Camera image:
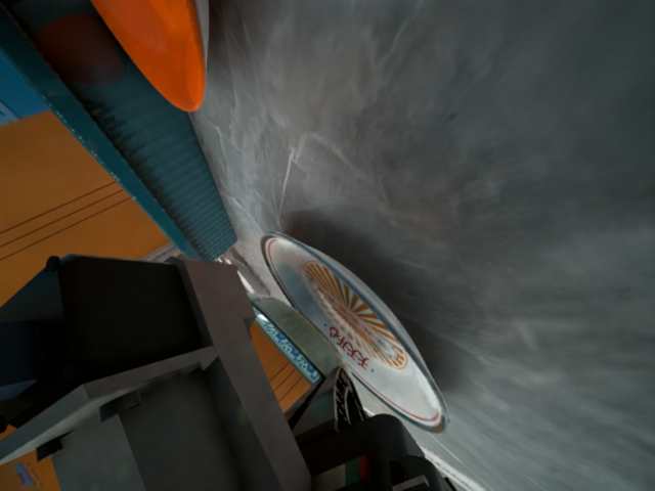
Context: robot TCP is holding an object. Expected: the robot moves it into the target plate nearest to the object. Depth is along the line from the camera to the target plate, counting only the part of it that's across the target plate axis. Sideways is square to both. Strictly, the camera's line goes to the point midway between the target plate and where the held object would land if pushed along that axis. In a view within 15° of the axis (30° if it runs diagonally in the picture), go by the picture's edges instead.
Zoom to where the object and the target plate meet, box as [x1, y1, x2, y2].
[230, 141, 580, 491]
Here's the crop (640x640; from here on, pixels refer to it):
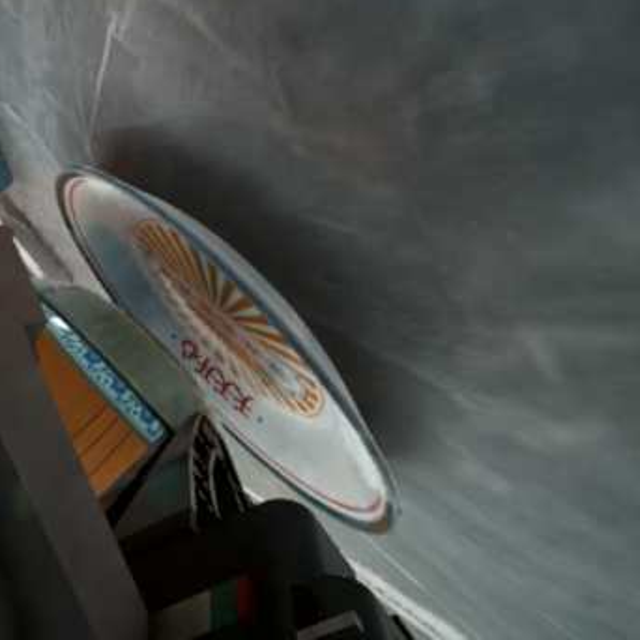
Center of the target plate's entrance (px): (188, 345)
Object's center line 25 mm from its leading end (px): (113, 399)
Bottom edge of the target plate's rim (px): (349, 523)
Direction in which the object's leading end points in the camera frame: [0.67, -0.60, 0.45]
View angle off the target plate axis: 78.1°
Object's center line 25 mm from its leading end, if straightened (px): (111, 396)
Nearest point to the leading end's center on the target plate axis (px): (172, 362)
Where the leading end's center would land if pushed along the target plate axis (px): (166, 342)
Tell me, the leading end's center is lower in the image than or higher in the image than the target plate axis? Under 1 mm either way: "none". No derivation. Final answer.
Higher
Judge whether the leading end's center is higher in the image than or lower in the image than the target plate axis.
Higher
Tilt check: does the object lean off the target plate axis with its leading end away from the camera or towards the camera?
Away
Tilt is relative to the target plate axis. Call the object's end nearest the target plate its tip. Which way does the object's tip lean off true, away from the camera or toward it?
Away
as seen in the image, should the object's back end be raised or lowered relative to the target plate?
it should be raised.
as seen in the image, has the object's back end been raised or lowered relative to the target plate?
it's been lowered.
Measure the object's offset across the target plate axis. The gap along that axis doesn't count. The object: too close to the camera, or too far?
Too far
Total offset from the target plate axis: 3.4 cm
